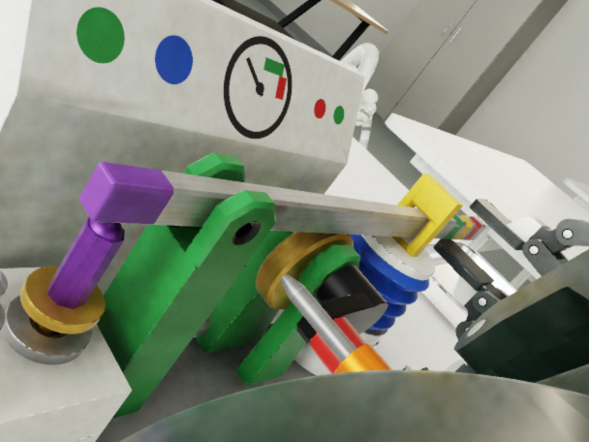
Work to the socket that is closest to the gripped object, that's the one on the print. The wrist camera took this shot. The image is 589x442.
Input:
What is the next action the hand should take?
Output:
Tilt the gripped object's tail end 2° left, pivoting on its leading end. Shift the gripped object 0.9 mm left and 8.1 mm towards the camera. Then slide it straight in.
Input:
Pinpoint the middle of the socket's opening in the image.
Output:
x=246, y=233
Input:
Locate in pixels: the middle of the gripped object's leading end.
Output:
x=284, y=277
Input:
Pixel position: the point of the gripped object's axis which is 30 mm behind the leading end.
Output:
x=345, y=350
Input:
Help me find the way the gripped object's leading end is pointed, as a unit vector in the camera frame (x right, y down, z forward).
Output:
[-0.60, -0.66, 0.45]
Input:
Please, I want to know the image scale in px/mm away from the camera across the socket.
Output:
1.6
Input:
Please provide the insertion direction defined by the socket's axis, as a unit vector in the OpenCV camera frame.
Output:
[-0.57, -0.67, 0.47]
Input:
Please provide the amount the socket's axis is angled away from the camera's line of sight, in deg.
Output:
60°
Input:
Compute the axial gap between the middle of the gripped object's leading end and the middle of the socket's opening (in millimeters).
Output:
16.4 mm
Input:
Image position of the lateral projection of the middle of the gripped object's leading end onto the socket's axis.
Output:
x=275, y=270
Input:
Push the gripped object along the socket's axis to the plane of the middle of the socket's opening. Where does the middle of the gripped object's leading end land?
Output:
x=256, y=241
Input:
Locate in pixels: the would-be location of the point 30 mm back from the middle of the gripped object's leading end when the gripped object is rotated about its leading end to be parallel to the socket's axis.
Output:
x=342, y=352
